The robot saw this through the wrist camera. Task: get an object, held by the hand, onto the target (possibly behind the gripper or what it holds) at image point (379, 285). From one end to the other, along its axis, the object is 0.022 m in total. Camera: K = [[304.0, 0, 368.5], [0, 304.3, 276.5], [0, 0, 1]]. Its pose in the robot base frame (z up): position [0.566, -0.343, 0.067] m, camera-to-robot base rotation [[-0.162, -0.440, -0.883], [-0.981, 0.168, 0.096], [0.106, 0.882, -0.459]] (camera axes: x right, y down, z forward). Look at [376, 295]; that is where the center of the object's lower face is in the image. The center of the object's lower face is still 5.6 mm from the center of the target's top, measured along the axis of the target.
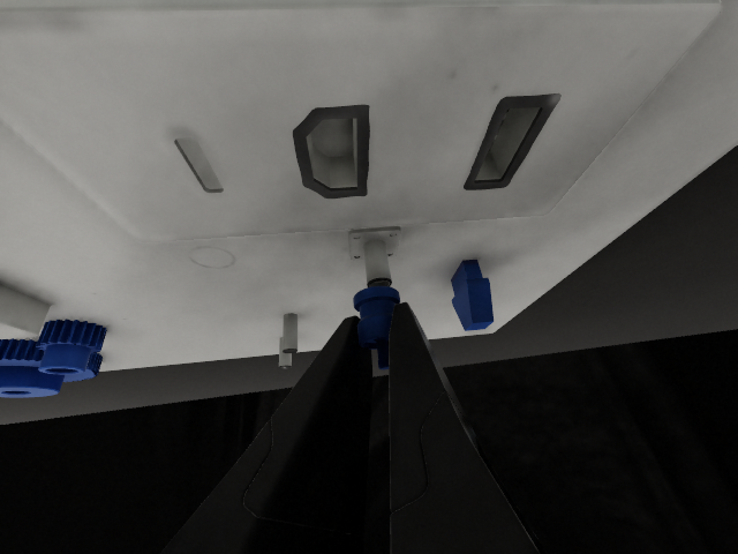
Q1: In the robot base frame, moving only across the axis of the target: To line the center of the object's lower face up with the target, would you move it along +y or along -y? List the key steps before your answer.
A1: Move right ≈ 1.6 mm, along [-0.08, -1.00, 0.00]
Move farther from the camera ≈ 4.5 mm, along [-1.00, 0.08, 0.00]
y: 1.6 × -1.0 + 4.5 × 0.08 = -1.2 mm
Answer: -y
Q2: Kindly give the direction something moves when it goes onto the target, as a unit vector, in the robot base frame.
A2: [0.00, 0.00, -1.00]
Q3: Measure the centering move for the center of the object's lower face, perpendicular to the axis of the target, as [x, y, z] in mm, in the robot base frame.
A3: [-4.6, -1.2, 0.0]
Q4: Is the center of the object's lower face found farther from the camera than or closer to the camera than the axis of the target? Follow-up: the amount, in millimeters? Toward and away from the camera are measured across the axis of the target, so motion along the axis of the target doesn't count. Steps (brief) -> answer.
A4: Leading end at [376, 295], target at [379, 285]
Gap along the axis ≈ 5.6 mm
Pushed straight on, it lands at [373, 279]
Its miss has a component of 6.1 px closer to the camera
Scale that way ≈ 1.35 px/mm
Offset = 6.1 / 1.35 = 4.5 mm
Answer: 4.5 mm closer
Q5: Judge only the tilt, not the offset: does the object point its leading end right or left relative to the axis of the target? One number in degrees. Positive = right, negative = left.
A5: 0
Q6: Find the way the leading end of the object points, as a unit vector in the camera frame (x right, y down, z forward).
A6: [-0.10, -0.88, 0.46]
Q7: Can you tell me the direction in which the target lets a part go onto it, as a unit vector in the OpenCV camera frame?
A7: [-0.11, -0.88, 0.46]
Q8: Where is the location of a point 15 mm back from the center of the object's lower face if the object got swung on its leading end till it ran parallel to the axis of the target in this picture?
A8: [382, 343]
